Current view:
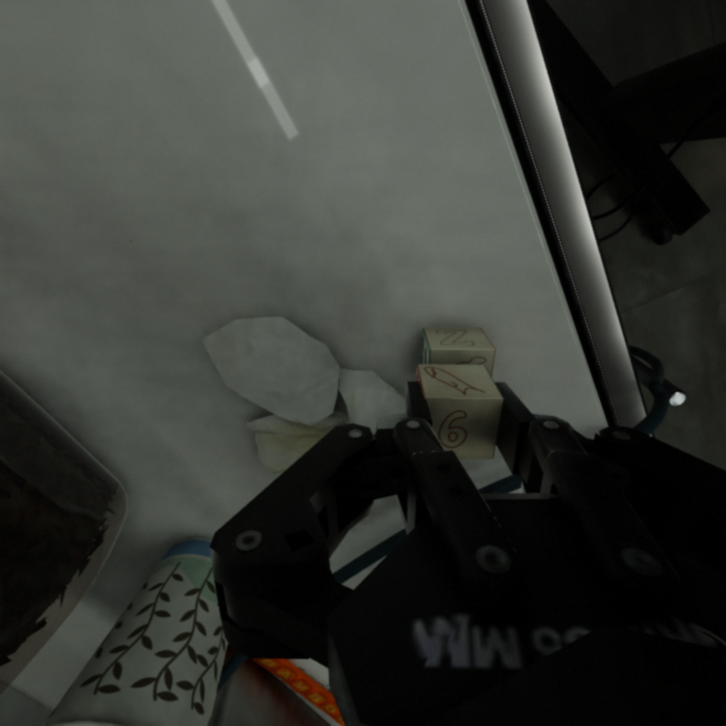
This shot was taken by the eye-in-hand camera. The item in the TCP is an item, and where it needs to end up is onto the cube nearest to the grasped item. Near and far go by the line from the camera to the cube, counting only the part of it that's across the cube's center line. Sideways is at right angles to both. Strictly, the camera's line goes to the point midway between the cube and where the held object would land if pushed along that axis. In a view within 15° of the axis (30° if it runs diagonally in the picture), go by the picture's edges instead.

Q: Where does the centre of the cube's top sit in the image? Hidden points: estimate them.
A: (459, 377)
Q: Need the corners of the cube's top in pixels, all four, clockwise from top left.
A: (429, 349), (496, 349), (488, 404), (425, 404)
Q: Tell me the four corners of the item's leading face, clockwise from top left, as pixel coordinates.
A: (416, 363), (484, 364), (476, 419), (413, 418)
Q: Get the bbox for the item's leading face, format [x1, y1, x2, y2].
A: [413, 363, 484, 419]
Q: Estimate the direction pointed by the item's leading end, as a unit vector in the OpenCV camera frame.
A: [0.03, -0.44, 0.90]
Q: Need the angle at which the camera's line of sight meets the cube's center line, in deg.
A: 30°
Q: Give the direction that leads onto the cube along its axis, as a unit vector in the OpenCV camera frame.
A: [0.03, -0.43, 0.90]
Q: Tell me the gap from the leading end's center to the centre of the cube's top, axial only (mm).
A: 7.0 mm
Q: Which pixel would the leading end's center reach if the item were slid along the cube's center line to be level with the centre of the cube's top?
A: (445, 385)
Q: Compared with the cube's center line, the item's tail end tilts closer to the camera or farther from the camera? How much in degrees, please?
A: 0°
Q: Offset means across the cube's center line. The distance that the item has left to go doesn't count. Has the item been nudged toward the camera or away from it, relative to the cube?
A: Away from it
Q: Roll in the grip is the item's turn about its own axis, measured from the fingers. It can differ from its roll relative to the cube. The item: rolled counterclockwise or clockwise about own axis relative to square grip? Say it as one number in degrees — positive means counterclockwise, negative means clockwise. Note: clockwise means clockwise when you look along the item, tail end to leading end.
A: 0
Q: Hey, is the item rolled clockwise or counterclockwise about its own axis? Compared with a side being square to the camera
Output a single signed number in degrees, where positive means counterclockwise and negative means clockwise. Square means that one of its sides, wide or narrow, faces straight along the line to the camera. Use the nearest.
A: -20
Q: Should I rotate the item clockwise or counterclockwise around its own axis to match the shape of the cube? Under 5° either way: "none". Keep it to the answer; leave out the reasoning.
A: none
